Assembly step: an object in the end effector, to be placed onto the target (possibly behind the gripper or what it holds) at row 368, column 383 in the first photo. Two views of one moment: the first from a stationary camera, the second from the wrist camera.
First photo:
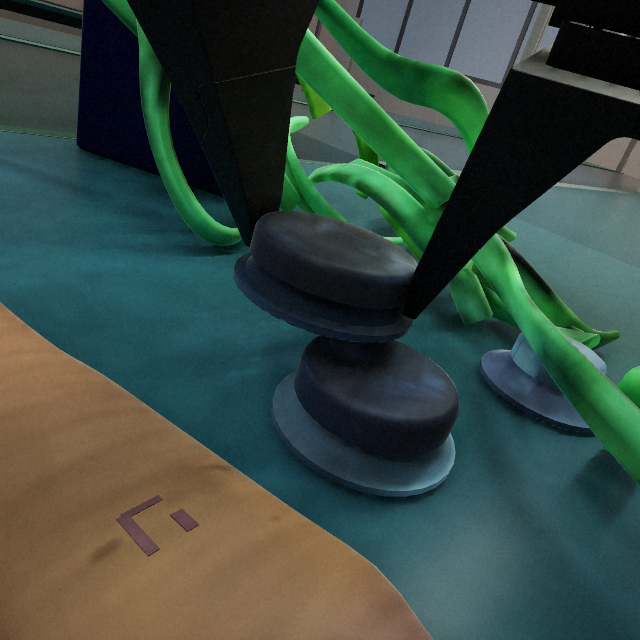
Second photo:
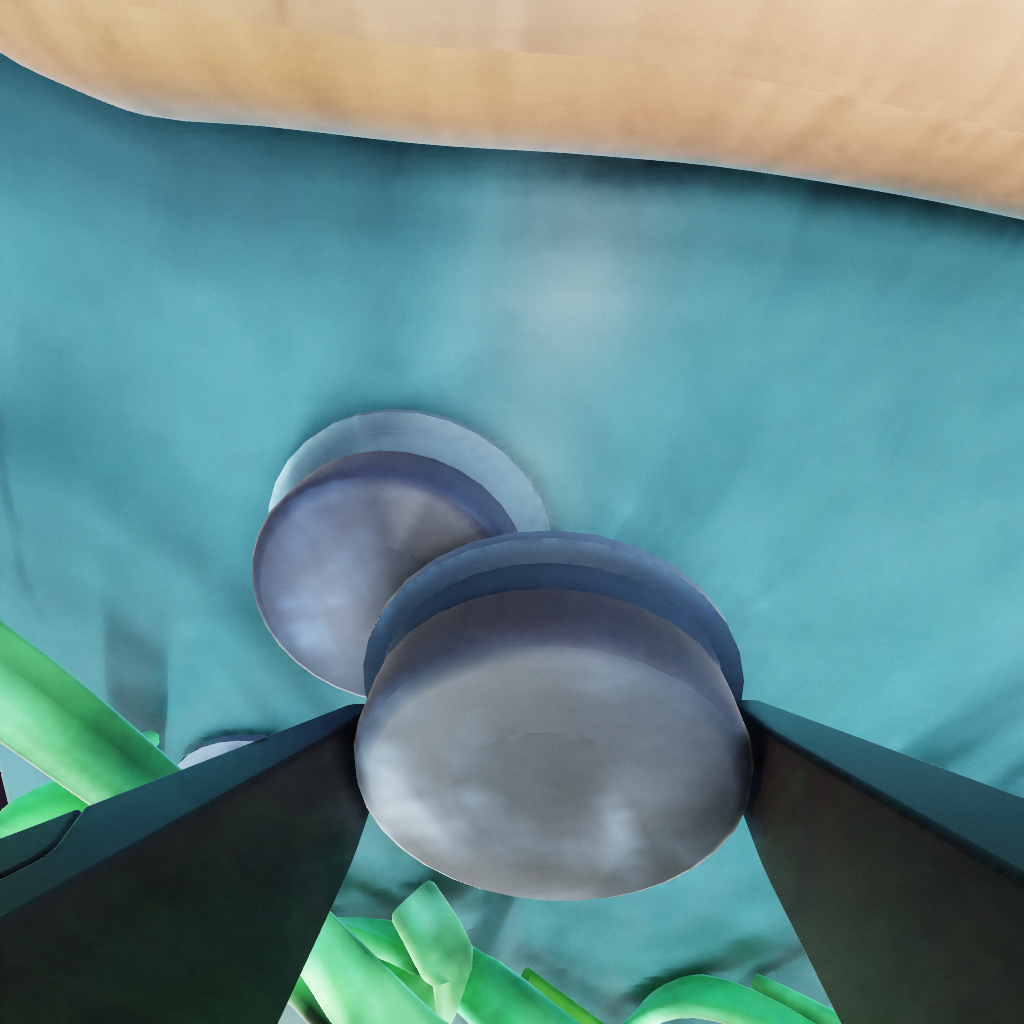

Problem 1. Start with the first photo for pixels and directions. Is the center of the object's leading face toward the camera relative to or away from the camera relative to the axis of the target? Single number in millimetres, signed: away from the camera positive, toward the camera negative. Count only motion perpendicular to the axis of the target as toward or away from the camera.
15.5
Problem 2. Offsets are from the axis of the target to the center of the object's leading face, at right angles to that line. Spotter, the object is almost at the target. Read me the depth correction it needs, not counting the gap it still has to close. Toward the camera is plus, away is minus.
+15.5 mm
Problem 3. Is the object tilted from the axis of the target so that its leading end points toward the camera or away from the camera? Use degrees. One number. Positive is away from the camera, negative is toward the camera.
-1
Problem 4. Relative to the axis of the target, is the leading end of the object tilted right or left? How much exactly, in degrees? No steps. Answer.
Left, 1°
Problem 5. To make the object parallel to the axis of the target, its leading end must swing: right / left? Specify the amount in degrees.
Right, 1°
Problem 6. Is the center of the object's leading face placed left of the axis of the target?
Yes
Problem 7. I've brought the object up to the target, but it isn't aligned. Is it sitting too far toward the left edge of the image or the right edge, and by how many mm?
The left edge, 23.6 mm
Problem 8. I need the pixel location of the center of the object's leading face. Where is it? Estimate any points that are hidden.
(323, 295)
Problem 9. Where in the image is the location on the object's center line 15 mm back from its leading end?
(337, 250)
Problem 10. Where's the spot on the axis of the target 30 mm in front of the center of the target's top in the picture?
(420, 272)
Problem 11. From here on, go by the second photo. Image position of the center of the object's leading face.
(548, 685)
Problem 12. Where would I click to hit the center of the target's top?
(384, 606)
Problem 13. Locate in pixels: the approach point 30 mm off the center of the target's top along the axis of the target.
(312, 765)
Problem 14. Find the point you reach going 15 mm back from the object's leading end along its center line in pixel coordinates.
(548, 774)
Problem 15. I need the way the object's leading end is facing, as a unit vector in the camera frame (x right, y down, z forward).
[0.07, -0.46, 0.89]
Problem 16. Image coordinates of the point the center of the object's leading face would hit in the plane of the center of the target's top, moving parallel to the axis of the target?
(547, 647)
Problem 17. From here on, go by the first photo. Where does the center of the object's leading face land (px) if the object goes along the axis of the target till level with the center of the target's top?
(315, 320)
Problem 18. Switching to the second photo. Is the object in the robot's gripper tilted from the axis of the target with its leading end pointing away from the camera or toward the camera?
Toward
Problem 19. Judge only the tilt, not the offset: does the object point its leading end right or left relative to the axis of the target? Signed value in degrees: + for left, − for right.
-1
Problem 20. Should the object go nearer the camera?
Yes
